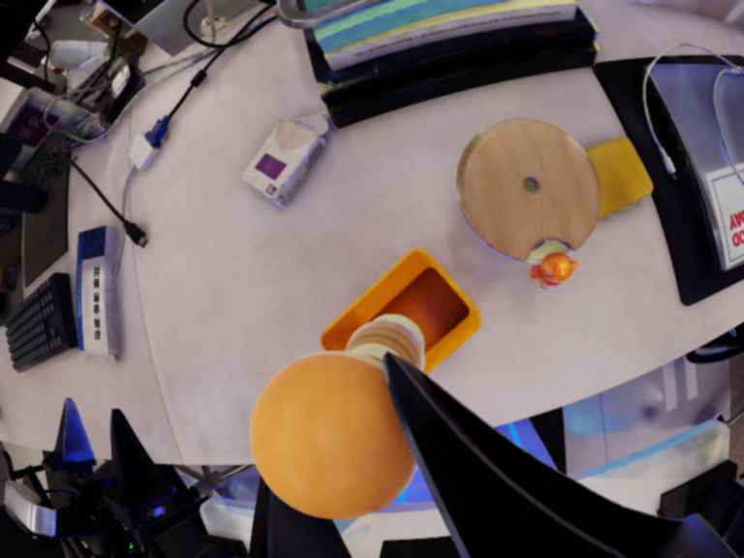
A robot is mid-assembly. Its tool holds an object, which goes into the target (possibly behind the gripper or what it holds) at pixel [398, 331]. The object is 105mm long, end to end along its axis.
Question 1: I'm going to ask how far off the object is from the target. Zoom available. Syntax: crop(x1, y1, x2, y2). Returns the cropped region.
crop(270, 170, 550, 450)
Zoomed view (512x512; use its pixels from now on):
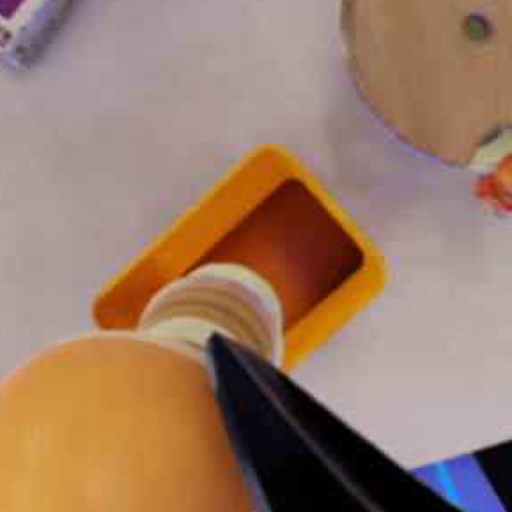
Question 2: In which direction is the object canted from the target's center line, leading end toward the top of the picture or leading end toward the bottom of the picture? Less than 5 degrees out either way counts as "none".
up
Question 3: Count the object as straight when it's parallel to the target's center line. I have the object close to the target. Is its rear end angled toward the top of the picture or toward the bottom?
Bottom
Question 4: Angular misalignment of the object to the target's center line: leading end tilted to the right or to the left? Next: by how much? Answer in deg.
0 degrees
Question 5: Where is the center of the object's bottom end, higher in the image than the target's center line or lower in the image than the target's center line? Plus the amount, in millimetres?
2.5 mm lower
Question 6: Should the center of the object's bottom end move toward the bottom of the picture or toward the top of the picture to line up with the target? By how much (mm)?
2.5 mm up
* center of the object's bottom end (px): (225,318)
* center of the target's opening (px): (233,295)
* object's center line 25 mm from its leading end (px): (205,351)
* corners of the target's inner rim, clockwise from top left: (87,309), (271,141), (392,274), (196,438)
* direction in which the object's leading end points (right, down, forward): [0.24, -0.11, 0.97]
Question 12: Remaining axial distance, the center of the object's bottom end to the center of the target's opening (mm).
Unclear when looking along the axis: probably 30 to 51 mm. A look from the side would settle it.
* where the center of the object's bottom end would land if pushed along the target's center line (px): (243,303)
